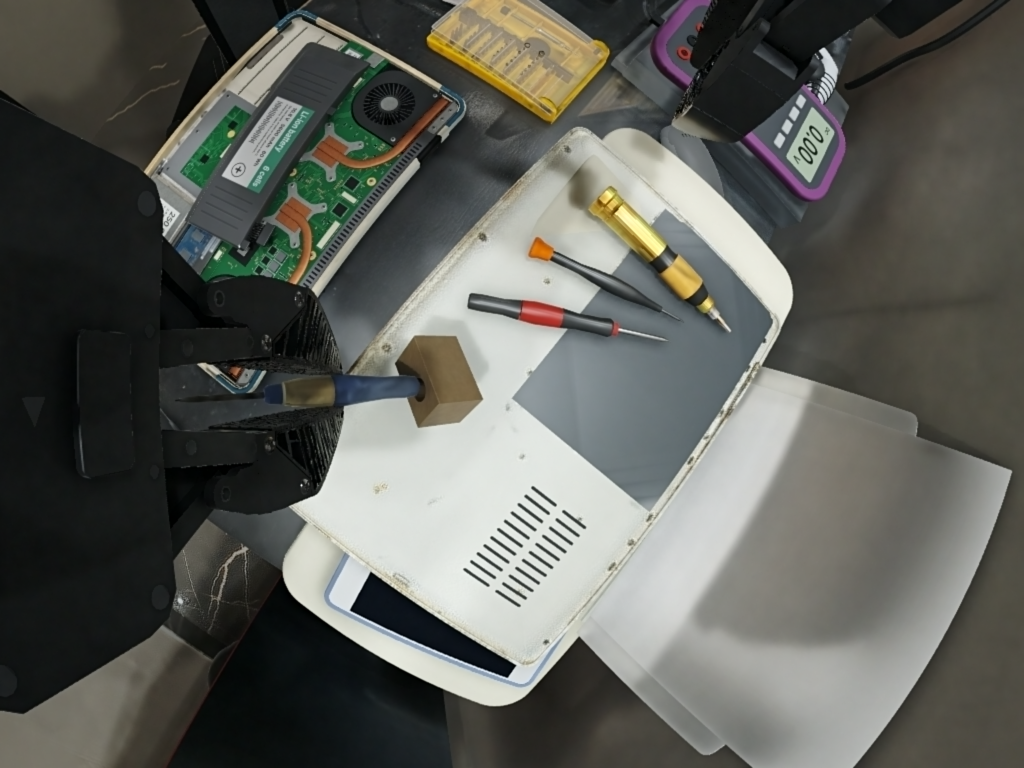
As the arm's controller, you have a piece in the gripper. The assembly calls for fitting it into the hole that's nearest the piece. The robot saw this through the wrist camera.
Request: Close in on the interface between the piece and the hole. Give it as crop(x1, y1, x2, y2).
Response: crop(350, 330, 460, 440)
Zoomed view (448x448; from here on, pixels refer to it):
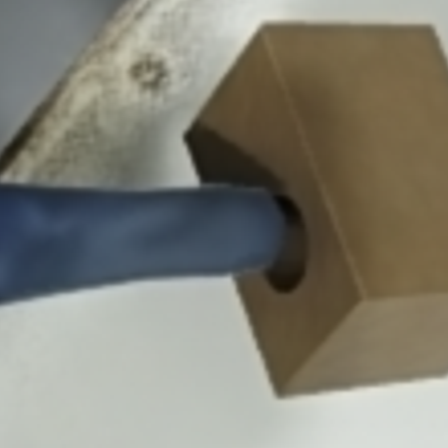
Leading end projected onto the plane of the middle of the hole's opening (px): [291, 226]

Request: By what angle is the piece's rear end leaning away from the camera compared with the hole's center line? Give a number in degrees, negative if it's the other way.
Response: +2

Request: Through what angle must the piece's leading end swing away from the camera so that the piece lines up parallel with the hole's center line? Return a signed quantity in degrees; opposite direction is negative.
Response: +2
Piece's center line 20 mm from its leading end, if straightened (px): [125, 237]
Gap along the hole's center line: 2 mm
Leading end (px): [277, 227]
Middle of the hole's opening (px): [281, 243]

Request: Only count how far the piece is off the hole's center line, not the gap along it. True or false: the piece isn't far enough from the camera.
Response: True
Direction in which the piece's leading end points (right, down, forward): [0.75, -0.05, 0.66]
